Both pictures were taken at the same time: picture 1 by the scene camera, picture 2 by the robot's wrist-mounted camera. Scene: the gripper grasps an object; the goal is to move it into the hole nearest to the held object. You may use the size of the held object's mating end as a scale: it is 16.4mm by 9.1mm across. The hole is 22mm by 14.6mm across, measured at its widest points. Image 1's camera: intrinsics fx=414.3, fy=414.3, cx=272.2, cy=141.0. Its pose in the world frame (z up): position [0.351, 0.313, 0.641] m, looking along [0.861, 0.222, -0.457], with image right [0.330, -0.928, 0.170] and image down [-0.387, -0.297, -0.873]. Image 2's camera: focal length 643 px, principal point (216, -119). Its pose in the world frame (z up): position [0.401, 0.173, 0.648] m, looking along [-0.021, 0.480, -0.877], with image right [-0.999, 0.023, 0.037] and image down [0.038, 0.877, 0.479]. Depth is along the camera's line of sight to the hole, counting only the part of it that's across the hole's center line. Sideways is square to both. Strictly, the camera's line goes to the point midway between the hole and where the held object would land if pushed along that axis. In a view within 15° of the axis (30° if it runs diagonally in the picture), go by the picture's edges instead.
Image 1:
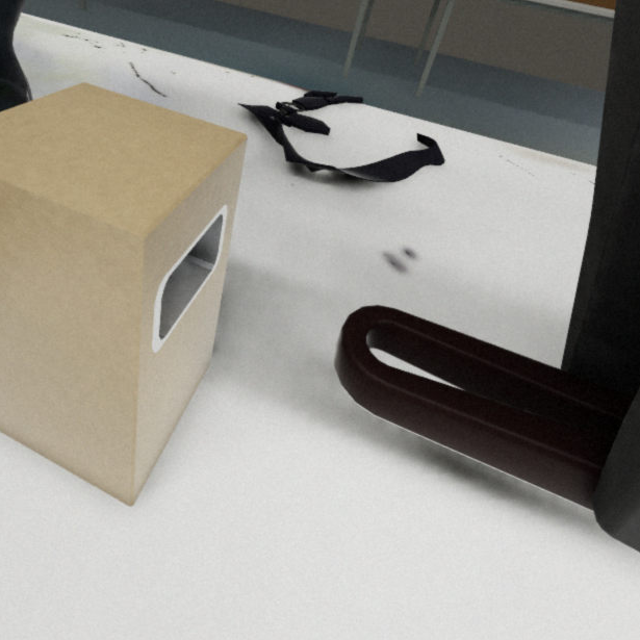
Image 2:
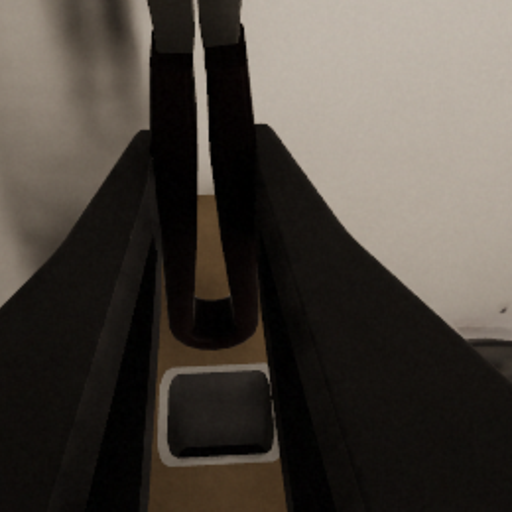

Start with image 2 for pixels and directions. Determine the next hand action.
It's lined up and straight, so slide it straight in.

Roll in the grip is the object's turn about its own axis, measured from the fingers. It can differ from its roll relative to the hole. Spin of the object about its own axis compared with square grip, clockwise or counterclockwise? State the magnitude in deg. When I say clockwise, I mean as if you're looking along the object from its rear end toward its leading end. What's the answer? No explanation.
0 deg

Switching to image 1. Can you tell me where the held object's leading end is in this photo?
(337, 338)

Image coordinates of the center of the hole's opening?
(194, 272)

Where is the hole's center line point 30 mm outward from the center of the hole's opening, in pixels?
(353, 338)

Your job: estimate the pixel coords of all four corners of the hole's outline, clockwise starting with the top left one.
(224, 208), (216, 263), (158, 346), (162, 284)

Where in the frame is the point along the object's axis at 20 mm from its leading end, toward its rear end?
(458, 387)

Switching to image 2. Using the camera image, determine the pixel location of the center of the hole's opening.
(219, 412)

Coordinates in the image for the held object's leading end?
(214, 330)

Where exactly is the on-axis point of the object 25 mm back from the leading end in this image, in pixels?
(210, 254)

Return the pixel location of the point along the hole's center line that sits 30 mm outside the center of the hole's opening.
(216, 335)

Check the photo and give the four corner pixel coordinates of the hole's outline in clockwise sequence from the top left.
(168, 374), (268, 369), (276, 453), (166, 458)

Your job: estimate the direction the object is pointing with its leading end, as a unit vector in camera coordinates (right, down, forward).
[0.03, 0.87, 0.49]

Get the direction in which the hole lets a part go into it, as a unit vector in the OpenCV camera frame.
[0.02, 0.88, 0.48]

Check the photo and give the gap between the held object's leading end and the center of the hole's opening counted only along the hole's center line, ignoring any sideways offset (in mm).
28 mm

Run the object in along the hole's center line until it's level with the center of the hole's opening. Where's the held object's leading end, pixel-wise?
(218, 401)

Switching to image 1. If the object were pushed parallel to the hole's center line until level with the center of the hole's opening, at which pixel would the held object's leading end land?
(194, 278)
